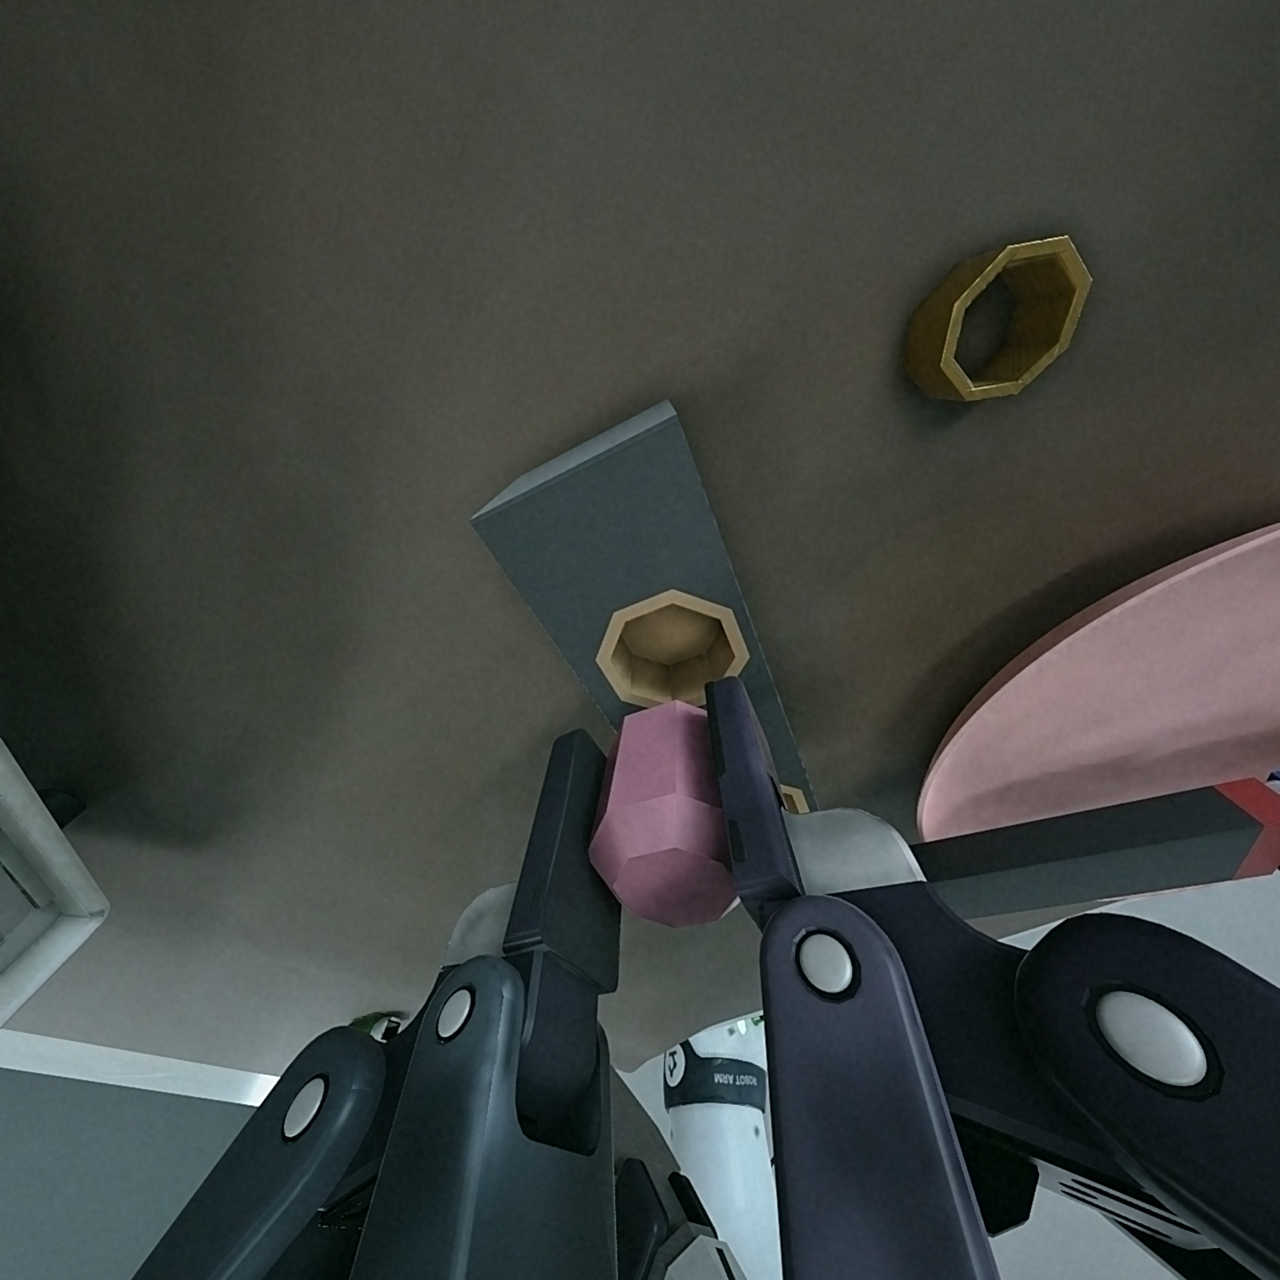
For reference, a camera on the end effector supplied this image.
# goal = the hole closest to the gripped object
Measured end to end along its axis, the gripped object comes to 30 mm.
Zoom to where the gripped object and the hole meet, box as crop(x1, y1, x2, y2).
crop(470, 530, 930, 990)
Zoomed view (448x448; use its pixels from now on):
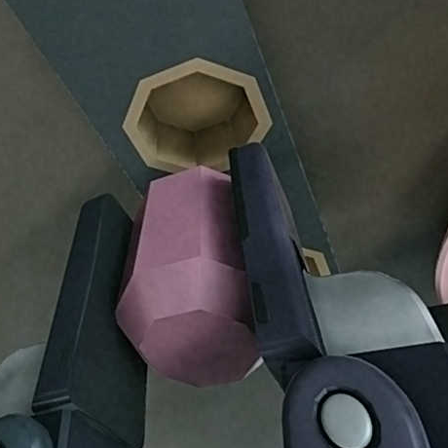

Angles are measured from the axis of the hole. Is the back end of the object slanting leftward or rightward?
It slants leftward.

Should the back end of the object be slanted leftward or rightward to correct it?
It should be slanted rightward.

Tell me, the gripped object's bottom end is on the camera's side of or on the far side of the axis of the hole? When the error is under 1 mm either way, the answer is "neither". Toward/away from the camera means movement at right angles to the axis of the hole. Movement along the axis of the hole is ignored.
far side

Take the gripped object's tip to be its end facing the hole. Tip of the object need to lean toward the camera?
Yes

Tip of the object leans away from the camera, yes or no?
Yes

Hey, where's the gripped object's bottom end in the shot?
(200, 220)

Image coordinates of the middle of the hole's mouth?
(196, 125)

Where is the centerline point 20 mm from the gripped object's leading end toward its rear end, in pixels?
(200, 296)

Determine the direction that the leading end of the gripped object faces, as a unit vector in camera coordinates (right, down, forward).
[0.08, -0.43, 0.90]

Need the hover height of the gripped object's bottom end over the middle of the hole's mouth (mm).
22.5

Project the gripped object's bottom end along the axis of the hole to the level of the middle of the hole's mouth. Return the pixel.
(195, 155)

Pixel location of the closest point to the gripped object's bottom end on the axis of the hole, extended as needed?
(202, 188)
